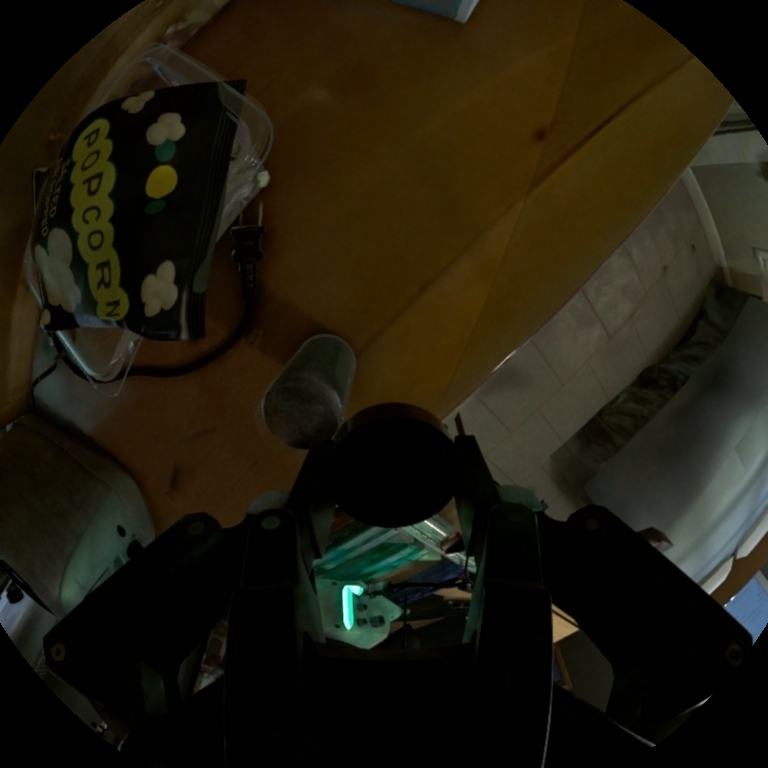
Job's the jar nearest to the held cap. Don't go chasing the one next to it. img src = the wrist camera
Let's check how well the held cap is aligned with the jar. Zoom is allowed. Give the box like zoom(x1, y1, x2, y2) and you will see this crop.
zoom(200, 230, 570, 600)
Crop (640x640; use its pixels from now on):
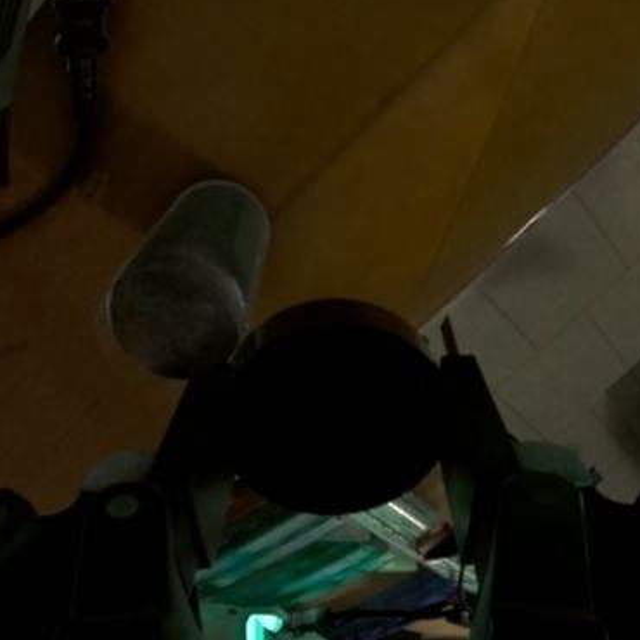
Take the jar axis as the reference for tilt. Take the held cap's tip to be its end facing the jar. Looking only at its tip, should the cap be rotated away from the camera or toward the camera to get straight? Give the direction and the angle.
Toward the camera, 5°
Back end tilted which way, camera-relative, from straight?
Toward the camera.
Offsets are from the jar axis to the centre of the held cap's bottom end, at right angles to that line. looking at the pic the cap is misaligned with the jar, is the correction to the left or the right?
to the left
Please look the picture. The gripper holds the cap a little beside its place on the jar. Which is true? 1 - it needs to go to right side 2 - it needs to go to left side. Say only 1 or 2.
2
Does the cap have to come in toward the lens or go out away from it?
out
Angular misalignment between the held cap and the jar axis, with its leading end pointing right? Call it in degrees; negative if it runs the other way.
-1
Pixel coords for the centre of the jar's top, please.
x=172, y=324
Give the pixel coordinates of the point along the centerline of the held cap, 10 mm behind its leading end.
x=335, y=424
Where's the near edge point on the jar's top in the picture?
x=182, y=263
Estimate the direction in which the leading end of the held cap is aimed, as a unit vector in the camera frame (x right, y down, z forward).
[-0.04, -0.31, 0.95]
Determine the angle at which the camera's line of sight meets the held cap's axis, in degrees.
32°
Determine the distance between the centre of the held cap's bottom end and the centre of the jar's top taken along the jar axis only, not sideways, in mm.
35.5 mm
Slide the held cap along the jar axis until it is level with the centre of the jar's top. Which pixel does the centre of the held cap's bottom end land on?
x=328, y=317
